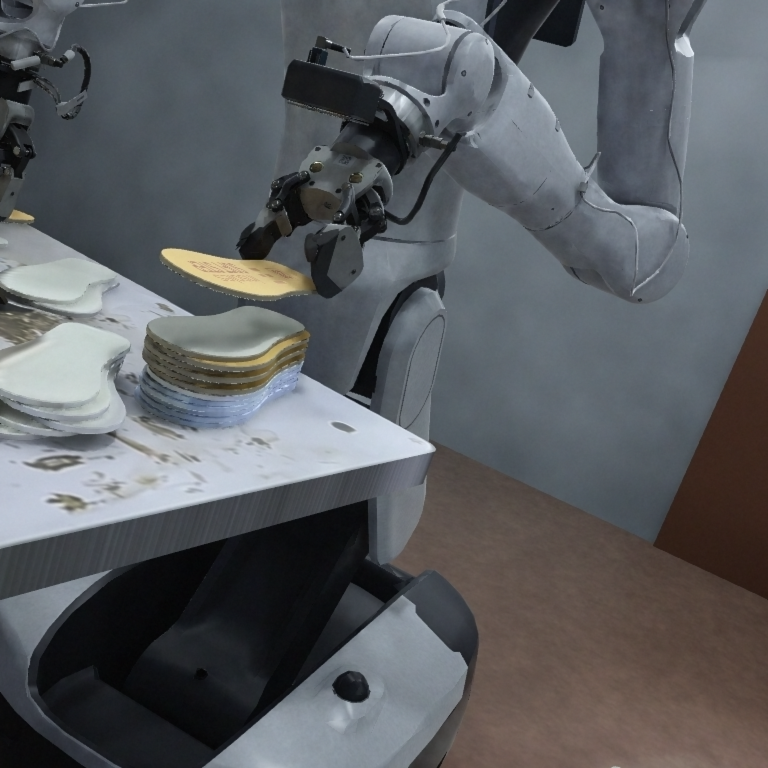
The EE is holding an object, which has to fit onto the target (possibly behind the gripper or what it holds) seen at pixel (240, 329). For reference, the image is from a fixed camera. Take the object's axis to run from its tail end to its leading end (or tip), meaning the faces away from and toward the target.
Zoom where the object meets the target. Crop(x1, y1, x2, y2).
crop(80, 190, 390, 500)
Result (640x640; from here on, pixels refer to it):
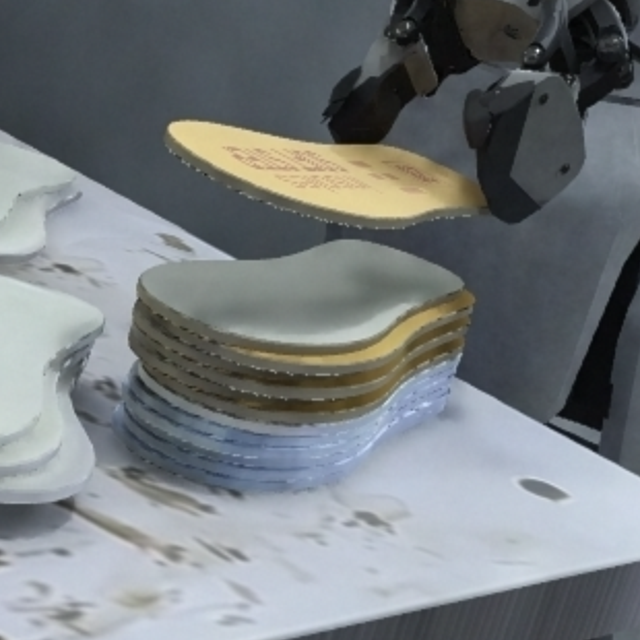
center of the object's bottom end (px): (358, 187)
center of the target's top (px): (330, 288)
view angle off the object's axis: 80°
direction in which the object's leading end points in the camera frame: [-0.41, 0.89, 0.22]
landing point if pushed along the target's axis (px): (328, 288)
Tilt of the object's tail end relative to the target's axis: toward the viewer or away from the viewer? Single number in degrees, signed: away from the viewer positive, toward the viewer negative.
1
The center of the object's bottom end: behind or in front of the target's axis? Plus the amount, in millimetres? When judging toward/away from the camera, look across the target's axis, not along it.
Unclear from this view: probably between 4.0 mm in front and 9.0 mm behind. I'd look again from closer, or from another side.
